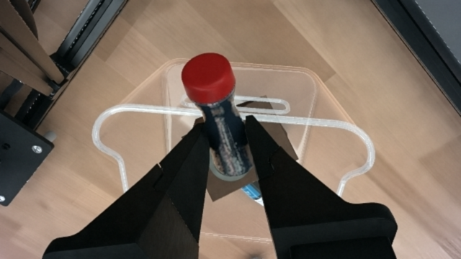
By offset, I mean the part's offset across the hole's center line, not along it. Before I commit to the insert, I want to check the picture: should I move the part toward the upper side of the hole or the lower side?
Move it toward the lower side in the picture.
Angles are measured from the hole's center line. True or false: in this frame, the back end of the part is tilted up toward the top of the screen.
True
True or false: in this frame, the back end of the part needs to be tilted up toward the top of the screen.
False
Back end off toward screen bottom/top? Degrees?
Toward screen top, 30°
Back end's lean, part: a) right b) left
b
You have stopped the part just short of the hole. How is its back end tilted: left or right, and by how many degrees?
Left, 9°
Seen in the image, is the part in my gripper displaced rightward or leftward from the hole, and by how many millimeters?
Rightward, 5 mm
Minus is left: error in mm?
5 mm
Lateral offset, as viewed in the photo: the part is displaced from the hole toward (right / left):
Right
